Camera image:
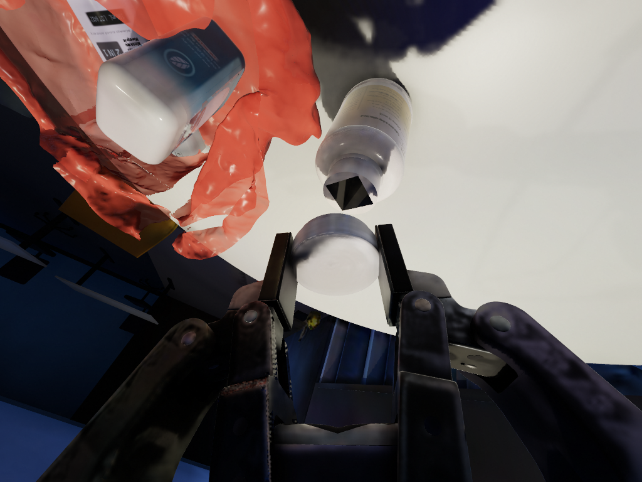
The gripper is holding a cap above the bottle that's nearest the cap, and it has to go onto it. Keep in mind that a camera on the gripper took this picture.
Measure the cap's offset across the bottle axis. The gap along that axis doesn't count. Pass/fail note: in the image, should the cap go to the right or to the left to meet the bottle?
To the left
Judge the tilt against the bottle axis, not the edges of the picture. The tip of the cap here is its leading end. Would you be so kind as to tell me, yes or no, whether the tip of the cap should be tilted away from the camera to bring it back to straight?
No
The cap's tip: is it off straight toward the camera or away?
Away, by 16°.
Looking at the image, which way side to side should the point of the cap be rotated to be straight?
Right
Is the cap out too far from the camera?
No
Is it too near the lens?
Yes
